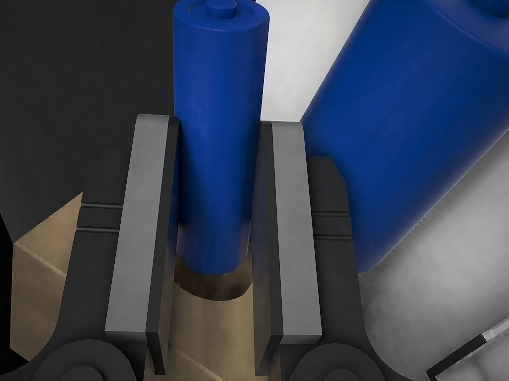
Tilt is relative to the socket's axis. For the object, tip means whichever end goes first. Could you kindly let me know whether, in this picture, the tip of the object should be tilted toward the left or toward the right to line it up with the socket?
The tip should be tilted toward the left.
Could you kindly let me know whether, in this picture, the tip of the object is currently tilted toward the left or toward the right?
The tip is tilted toward the right.
